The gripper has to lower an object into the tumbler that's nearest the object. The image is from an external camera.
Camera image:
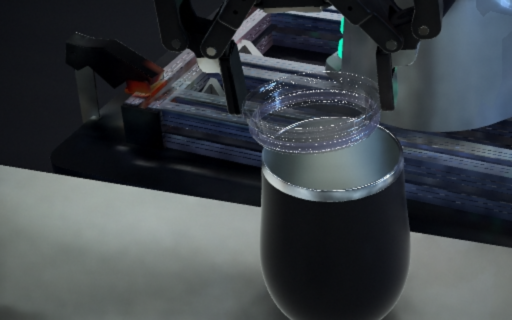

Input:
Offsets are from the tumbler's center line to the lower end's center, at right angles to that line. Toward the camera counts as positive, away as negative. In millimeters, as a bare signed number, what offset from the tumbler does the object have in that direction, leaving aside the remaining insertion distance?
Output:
-4.9

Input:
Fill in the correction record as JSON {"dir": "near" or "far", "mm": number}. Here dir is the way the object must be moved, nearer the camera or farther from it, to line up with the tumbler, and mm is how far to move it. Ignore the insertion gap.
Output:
{"dir": "near", "mm": 4.9}

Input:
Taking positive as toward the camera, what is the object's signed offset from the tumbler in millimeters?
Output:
-4.9 mm

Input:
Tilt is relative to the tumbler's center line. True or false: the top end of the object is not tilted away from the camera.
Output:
False

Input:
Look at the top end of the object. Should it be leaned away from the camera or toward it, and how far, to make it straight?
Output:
Toward the camera, 5.7 degrees

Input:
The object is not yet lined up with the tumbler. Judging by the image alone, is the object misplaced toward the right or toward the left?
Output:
Toward the left

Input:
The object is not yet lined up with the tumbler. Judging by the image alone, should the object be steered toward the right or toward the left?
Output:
Toward the right

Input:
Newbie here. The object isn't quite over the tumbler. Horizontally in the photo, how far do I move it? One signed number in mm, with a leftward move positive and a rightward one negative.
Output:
-8.9 mm

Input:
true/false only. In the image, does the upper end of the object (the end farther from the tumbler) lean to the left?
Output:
true
